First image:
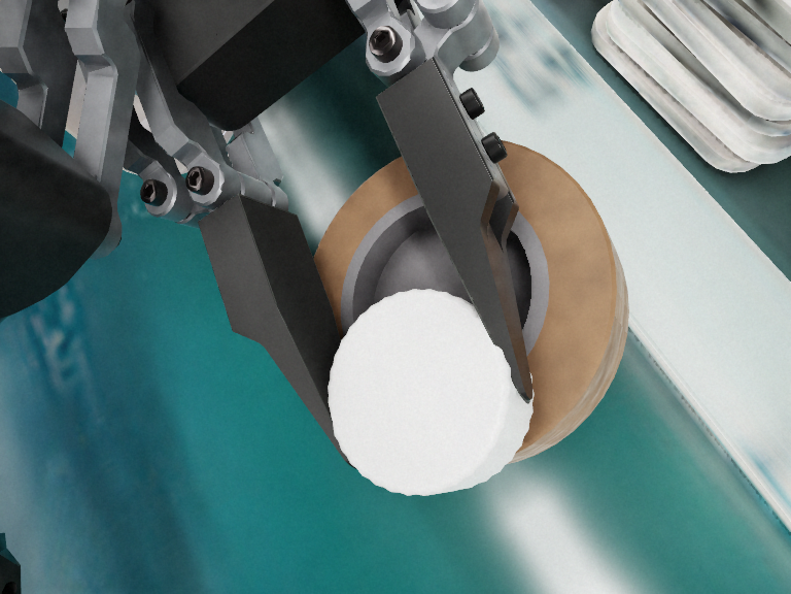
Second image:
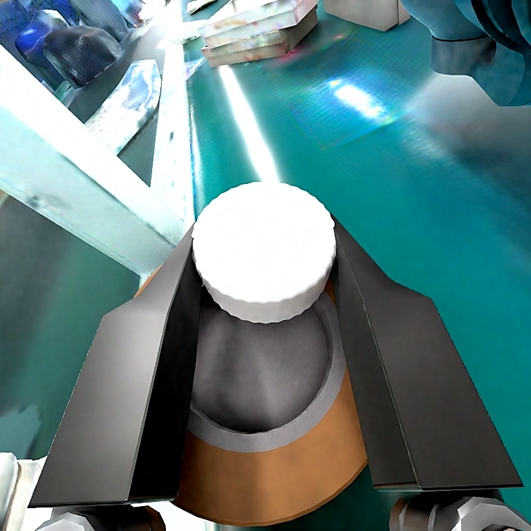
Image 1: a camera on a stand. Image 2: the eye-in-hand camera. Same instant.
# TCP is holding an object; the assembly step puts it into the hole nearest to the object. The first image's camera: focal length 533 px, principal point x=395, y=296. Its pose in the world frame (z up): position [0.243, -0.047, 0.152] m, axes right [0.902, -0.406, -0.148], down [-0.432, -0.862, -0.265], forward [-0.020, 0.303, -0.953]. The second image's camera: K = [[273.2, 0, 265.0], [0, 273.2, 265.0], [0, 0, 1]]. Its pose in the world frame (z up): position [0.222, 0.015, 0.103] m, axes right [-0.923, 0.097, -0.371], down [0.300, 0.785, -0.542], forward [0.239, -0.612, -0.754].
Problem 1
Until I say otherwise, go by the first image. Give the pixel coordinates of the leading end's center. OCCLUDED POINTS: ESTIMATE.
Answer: x=443, y=393
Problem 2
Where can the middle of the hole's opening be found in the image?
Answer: x=434, y=293
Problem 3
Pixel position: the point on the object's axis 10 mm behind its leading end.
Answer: x=421, y=389
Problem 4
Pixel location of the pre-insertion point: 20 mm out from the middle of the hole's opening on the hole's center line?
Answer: x=388, y=268
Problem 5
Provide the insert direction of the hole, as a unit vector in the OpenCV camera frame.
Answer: [0.49, 0.23, 0.84]
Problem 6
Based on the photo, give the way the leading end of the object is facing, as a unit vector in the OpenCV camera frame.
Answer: [0.49, 0.23, 0.84]
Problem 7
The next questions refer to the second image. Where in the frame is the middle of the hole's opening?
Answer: x=251, y=339
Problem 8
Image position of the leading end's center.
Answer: x=265, y=262
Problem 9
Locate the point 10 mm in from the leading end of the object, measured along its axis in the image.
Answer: x=264, y=244
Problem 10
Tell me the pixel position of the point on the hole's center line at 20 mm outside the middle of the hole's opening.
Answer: x=243, y=312
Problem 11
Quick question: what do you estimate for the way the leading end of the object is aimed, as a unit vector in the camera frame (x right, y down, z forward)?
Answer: [0.04, 0.49, 0.87]
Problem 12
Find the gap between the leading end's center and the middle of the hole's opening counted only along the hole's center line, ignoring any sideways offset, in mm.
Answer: 2.4
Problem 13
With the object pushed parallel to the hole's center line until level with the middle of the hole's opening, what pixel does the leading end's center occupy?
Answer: x=265, y=266
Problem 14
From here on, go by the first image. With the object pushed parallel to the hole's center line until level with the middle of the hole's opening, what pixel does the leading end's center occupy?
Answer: x=448, y=394
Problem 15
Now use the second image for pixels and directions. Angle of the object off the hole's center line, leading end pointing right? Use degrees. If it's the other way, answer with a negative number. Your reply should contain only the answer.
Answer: 0
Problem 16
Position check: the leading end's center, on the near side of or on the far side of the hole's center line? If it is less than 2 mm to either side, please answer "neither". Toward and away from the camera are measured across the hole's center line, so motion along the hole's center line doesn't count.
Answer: Far side
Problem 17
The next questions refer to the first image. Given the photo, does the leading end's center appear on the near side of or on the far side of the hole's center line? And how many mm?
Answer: 11.2 mm to the near side
